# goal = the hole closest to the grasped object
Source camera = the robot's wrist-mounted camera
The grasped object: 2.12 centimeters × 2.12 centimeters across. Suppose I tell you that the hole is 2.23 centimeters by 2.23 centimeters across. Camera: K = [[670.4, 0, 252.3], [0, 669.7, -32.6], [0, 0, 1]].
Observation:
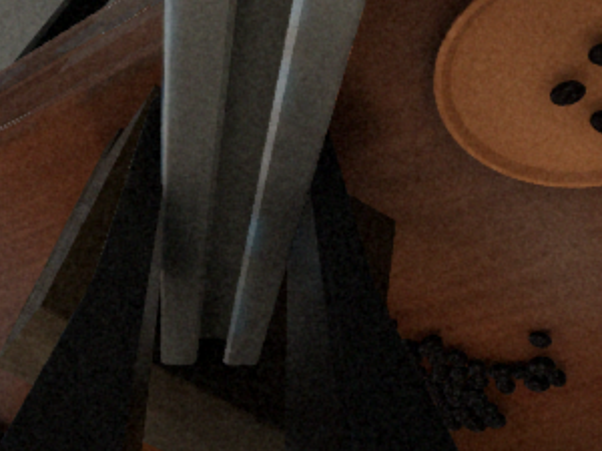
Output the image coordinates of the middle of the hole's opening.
[209, 302]
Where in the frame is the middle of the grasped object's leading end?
[211, 312]
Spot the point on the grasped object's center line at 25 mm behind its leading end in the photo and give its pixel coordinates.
[217, 265]
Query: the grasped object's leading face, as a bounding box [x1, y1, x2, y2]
[160, 264, 258, 365]
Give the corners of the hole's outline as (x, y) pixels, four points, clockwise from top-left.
[184, 238], [261, 280], [236, 373], [150, 328]
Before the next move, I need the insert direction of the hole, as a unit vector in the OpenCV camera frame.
[-0.45, 0.63, 0.64]
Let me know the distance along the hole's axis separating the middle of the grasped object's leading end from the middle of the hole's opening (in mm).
6.0
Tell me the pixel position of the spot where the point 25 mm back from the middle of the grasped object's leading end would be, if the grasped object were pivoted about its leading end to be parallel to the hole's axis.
[261, 275]
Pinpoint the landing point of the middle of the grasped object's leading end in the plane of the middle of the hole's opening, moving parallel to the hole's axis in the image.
[200, 320]
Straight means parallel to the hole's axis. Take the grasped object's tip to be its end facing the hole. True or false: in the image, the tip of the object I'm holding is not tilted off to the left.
True
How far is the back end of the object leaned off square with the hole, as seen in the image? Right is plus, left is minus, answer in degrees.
-21.0°
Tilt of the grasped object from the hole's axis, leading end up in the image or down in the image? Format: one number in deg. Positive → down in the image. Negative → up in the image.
2.4
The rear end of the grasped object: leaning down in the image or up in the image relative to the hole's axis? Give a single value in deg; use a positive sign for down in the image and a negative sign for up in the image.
-2.4
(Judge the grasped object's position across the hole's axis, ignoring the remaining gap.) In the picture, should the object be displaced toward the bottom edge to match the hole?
No
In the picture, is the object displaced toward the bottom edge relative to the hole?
Yes
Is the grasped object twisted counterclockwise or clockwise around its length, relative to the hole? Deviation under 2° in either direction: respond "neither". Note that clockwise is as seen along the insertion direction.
counterclockwise
